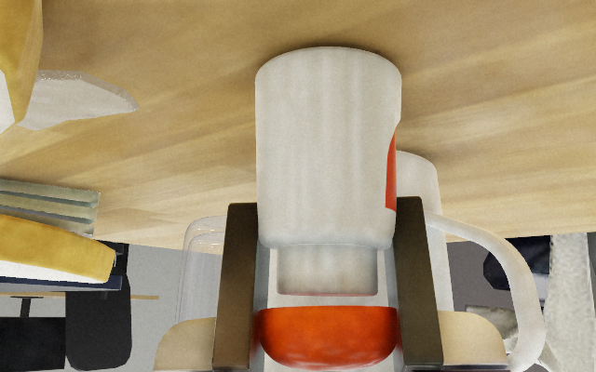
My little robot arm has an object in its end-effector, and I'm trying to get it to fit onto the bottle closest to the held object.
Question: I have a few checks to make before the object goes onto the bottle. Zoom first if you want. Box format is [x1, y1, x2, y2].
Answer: [230, 132, 470, 372]
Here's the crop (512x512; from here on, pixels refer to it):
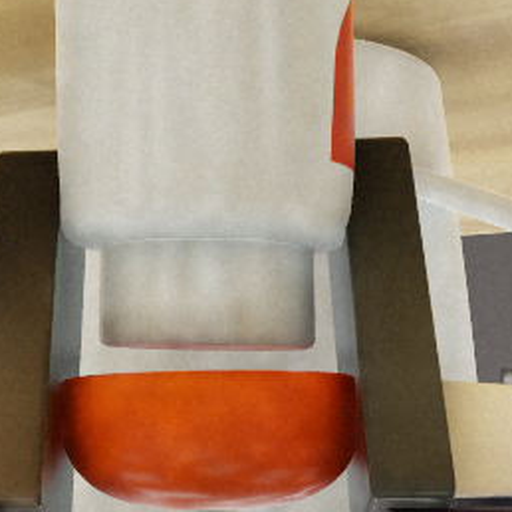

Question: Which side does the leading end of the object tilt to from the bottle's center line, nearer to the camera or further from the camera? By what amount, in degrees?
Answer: 3 deg further

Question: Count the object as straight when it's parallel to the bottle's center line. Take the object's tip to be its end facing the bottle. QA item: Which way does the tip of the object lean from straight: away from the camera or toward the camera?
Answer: The tip leans 3° away from the camera.

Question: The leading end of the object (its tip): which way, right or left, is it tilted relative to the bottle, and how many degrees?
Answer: Left, 2°

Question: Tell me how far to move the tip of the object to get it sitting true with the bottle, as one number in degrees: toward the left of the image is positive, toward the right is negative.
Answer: -2°

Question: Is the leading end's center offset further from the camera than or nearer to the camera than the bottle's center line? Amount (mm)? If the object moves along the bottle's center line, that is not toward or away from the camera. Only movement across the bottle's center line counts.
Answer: Unclear from this view: somewhere between 15.0 mm nearer and 12.0 mm further. I'd look again from closer, or from another side.

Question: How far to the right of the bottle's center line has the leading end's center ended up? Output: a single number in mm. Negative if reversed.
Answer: 0.2

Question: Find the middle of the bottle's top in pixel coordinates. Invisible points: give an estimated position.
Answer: (206, 347)

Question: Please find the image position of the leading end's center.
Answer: (208, 379)

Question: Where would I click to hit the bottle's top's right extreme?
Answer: (316, 349)

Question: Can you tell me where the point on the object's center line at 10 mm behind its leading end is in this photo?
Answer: (211, 485)

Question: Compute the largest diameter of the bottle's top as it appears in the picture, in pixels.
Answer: 217

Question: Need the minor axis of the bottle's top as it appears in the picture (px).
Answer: 7

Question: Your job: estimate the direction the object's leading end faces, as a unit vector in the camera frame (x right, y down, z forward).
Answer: [-0.01, -0.96, 0.29]

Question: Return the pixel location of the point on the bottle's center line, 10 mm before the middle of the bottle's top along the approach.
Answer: (205, 450)

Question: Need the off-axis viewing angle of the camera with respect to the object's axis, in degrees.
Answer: 87

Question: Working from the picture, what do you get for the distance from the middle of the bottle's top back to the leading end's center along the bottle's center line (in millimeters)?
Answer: 3.1

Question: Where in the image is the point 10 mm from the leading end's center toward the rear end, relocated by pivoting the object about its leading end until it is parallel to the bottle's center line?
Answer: (207, 484)

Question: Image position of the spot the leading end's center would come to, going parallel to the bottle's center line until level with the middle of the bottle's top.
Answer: (208, 347)
